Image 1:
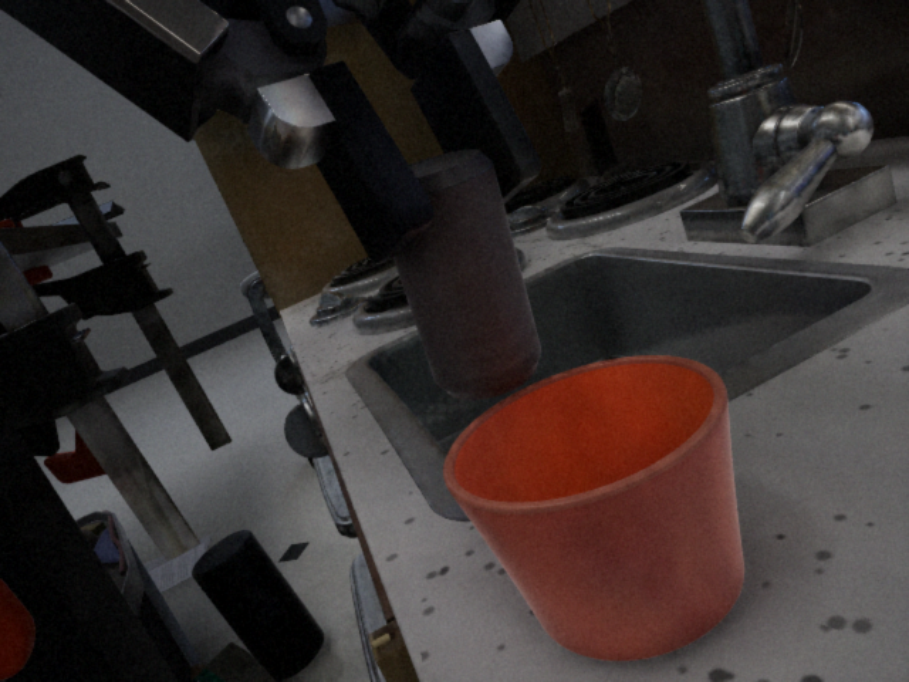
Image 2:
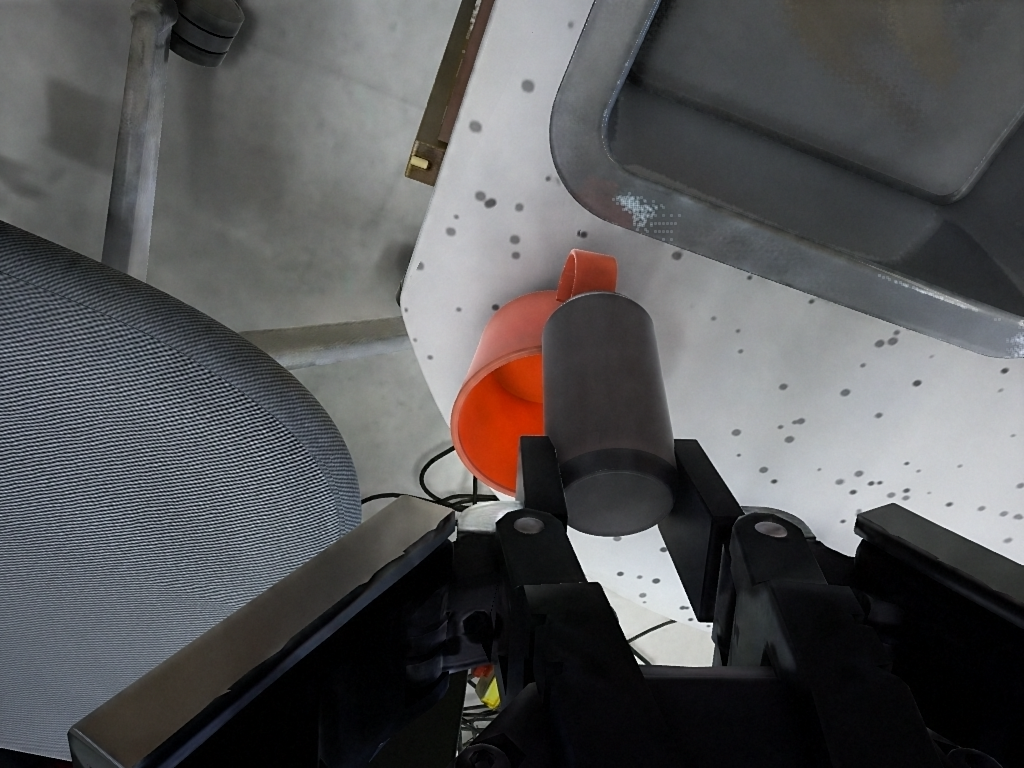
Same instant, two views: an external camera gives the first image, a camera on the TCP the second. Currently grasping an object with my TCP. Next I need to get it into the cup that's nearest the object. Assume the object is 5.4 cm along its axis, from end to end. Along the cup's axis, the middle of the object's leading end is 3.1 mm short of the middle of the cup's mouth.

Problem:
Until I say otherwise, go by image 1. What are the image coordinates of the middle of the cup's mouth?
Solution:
[576, 420]
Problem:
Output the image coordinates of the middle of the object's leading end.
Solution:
[490, 375]
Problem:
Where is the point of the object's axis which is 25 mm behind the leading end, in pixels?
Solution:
[463, 284]
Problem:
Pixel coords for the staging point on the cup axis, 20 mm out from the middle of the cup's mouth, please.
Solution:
[542, 331]
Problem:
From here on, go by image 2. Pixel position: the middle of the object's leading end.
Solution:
[597, 327]
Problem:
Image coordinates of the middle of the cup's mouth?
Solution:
[553, 431]
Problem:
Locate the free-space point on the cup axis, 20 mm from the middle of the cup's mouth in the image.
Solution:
[555, 481]
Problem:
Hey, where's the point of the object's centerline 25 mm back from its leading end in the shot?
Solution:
[604, 400]
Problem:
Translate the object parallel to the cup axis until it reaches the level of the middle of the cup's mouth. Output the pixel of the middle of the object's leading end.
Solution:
[596, 320]
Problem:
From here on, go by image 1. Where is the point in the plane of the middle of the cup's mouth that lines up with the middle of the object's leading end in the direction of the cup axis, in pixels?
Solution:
[495, 386]
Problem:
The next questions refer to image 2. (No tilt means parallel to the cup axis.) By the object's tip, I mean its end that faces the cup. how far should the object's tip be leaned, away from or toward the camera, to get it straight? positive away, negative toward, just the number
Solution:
+9°
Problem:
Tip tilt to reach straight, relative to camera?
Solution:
9° away from the camera.
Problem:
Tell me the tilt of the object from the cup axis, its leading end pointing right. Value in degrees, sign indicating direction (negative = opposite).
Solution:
+1
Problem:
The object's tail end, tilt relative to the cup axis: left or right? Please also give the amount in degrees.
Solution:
1° left
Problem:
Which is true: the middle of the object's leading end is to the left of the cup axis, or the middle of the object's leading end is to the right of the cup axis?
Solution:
right
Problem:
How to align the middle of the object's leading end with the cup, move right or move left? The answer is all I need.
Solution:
left
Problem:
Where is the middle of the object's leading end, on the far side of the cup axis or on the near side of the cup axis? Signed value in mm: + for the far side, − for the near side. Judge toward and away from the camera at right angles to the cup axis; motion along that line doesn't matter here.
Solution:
-36
